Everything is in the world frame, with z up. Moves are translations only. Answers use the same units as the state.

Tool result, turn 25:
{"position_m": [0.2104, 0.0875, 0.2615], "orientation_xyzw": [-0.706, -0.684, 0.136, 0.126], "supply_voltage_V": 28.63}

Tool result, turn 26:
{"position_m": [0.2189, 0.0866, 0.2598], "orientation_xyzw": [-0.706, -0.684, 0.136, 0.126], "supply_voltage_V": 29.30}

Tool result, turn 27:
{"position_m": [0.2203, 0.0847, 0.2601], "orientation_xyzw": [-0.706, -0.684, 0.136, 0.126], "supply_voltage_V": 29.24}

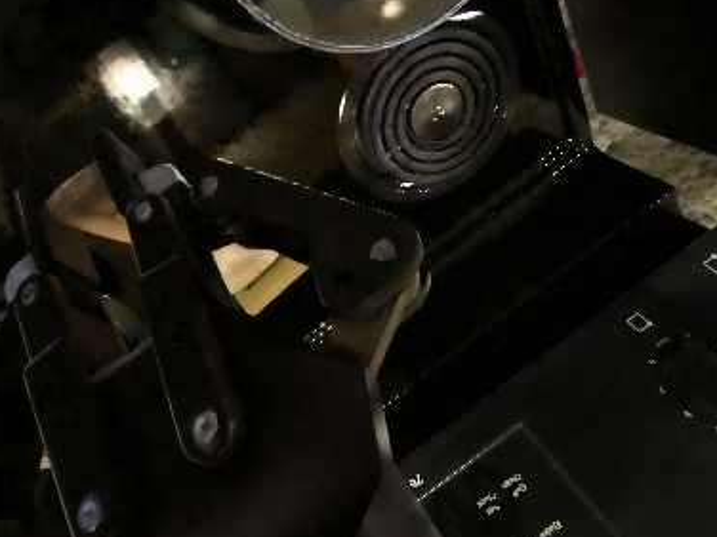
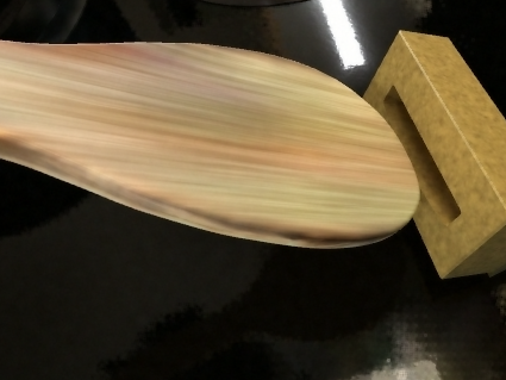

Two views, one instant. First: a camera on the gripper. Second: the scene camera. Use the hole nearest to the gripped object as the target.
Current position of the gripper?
[0.2203, 0.0847, 0.2601]
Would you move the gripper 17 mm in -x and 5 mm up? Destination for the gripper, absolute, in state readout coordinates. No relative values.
[0.2033, 0.0847, 0.2651]
